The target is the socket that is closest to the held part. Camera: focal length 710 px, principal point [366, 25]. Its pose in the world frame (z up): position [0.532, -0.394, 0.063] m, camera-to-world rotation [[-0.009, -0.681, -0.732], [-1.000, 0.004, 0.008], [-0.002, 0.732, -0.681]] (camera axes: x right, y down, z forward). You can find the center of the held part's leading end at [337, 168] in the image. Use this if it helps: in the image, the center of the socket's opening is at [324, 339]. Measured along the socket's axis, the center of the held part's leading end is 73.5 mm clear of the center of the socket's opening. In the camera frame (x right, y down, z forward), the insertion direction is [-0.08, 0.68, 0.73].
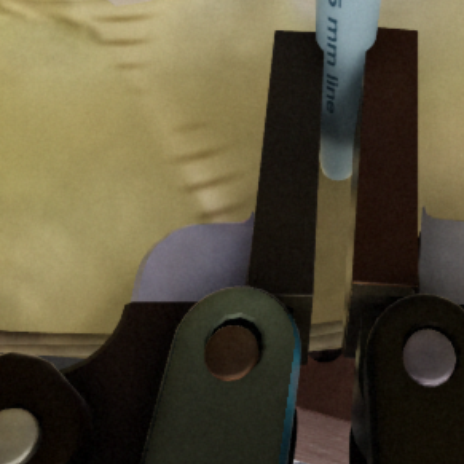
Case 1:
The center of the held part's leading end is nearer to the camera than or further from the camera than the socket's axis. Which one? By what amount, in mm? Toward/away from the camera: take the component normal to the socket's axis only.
2 mm further
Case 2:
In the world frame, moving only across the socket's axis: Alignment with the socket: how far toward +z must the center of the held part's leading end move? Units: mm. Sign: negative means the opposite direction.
2
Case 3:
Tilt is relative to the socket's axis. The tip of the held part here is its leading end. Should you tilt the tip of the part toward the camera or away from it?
away
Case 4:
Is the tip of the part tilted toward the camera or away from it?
toward
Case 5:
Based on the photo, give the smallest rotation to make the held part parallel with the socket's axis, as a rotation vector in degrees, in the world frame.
[0, -2, -1]
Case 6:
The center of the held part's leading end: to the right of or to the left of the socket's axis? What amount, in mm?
1 mm left
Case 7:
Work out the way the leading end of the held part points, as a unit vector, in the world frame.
[-1.00, 0.08, 0.04]
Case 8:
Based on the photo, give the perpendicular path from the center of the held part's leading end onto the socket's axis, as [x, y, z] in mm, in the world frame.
[0.0, -0.4, 2.4]
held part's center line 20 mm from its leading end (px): [343, 92]
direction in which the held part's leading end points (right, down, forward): [-0.07, 0.70, 0.71]
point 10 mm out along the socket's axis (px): [326, 324]
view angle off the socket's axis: 19 degrees
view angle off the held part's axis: 34 degrees
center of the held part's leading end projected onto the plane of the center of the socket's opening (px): [323, 329]
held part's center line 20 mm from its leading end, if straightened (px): [344, 96]
